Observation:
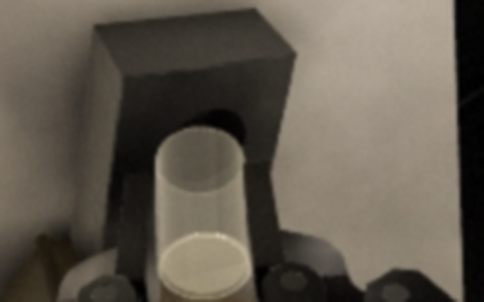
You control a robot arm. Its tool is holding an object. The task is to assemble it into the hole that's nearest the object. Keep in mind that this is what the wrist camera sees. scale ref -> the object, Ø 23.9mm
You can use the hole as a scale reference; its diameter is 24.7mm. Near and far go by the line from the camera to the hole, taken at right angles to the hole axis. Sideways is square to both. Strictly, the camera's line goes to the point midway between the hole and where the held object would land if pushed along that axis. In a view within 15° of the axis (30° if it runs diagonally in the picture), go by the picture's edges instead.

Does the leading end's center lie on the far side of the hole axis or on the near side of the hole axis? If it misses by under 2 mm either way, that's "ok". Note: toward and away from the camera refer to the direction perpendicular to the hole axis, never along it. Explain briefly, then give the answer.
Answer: Leading end at (199, 161), hole at (206, 145)
Gap along the axis ≈ 7.2 mm
Pushed straight in, it lands at (189, 143)
Its miss has a component of 11.7 px to the near side
Scale that way ≈ 2.5 px/mm
Offset = 11.7 / 2.5 = 4.7 mm
Answer: near side
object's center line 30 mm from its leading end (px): (204, 257)
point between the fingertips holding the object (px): (202, 202)
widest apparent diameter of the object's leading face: 89 px
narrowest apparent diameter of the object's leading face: 68 px
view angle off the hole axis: 49 degrees
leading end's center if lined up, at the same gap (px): (217, 163)
